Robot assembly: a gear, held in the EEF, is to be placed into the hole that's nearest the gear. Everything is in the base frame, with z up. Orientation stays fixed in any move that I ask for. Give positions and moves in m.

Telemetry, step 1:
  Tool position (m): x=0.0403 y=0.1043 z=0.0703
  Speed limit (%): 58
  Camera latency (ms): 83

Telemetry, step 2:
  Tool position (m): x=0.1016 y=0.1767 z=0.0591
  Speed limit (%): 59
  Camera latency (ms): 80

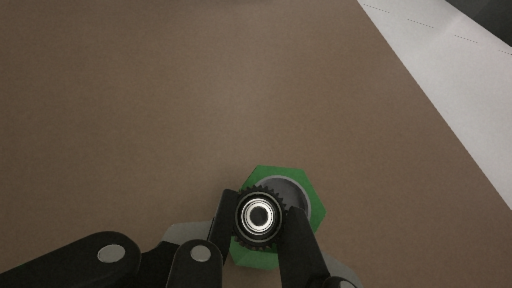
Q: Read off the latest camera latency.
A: 80 ms
